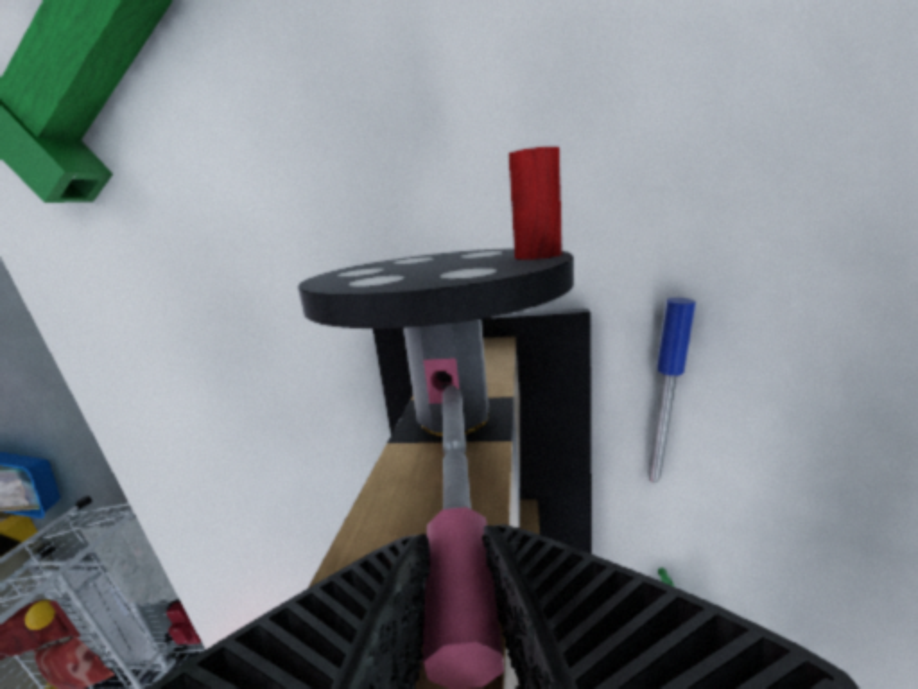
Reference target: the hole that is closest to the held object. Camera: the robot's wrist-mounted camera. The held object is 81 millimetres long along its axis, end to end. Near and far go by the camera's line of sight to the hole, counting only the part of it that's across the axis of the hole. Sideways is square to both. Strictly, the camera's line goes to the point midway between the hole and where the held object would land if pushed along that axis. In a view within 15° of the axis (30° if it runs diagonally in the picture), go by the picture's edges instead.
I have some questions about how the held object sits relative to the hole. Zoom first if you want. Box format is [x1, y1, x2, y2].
[360, 330, 540, 510]
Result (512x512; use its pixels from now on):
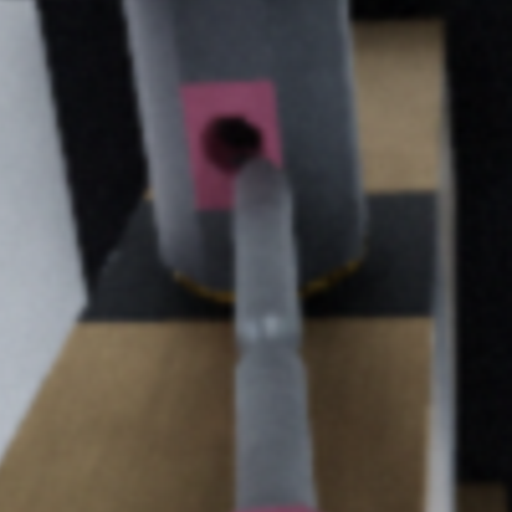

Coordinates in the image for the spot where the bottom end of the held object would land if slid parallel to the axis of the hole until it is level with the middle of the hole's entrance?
(266, 151)

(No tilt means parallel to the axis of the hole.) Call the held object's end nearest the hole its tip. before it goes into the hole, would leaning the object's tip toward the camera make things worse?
yes

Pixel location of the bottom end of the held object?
(260, 168)

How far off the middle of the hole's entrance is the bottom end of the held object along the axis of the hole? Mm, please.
5 mm

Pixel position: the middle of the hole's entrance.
(233, 145)

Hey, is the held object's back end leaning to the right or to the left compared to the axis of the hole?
Right

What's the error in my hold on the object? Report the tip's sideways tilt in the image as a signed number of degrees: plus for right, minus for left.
-12°

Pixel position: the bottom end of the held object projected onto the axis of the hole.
(226, 162)

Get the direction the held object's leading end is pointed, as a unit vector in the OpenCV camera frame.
[-0.04, -0.43, 0.90]

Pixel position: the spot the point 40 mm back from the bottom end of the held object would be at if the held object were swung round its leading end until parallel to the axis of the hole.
(187, 371)
